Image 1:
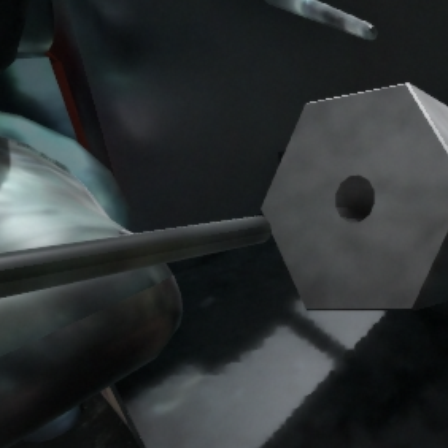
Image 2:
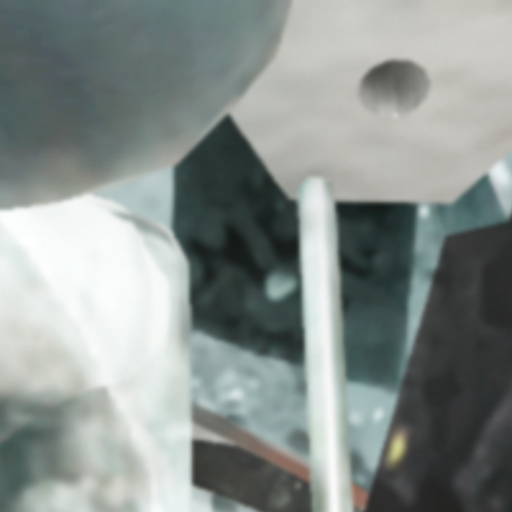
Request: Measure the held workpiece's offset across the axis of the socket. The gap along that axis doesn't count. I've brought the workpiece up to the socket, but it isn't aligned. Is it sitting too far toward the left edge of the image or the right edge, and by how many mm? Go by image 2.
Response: The left edge, 10 mm

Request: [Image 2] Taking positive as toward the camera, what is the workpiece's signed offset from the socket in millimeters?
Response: -3 mm

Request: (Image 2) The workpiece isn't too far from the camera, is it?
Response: Yes, it is.

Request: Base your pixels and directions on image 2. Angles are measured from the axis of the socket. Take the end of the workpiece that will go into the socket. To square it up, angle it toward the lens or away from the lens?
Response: Away from the lens

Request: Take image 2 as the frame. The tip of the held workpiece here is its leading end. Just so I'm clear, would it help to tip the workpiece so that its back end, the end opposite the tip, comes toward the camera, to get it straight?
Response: Yes
